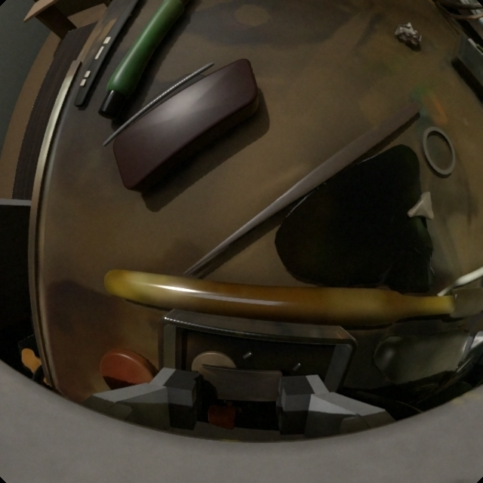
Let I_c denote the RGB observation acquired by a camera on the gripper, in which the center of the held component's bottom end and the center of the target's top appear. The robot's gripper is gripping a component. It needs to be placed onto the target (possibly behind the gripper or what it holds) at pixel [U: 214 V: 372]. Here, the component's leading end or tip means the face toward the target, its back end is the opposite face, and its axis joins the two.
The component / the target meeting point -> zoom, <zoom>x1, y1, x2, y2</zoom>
<zoom>150, 250, 350, 450</zoom>
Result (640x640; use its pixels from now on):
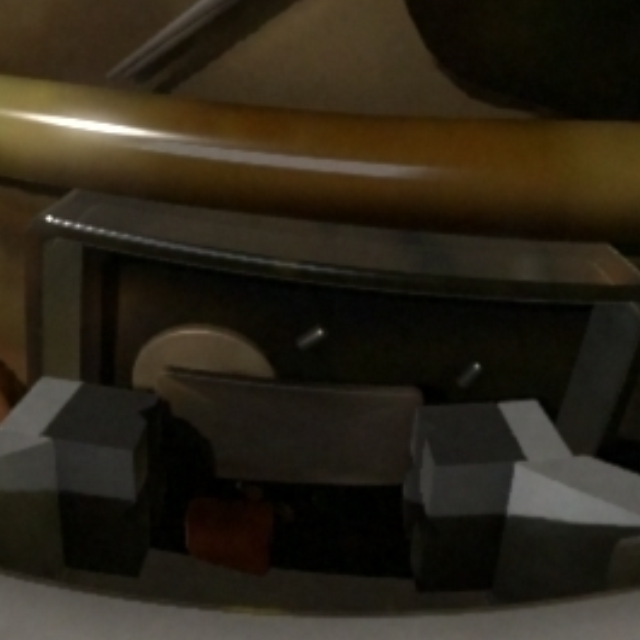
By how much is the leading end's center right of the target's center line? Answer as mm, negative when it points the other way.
11.1
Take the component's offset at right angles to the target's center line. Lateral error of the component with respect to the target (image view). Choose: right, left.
Right
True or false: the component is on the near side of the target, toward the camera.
True
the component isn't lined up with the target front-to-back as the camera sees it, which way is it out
forward, toward the camera
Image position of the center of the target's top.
(205, 391)
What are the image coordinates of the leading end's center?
(288, 425)
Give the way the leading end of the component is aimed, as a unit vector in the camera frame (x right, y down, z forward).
[0.03, -0.07, 1.00]
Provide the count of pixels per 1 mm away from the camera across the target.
5.6
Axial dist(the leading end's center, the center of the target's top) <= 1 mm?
No
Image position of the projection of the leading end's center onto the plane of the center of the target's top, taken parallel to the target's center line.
(292, 381)
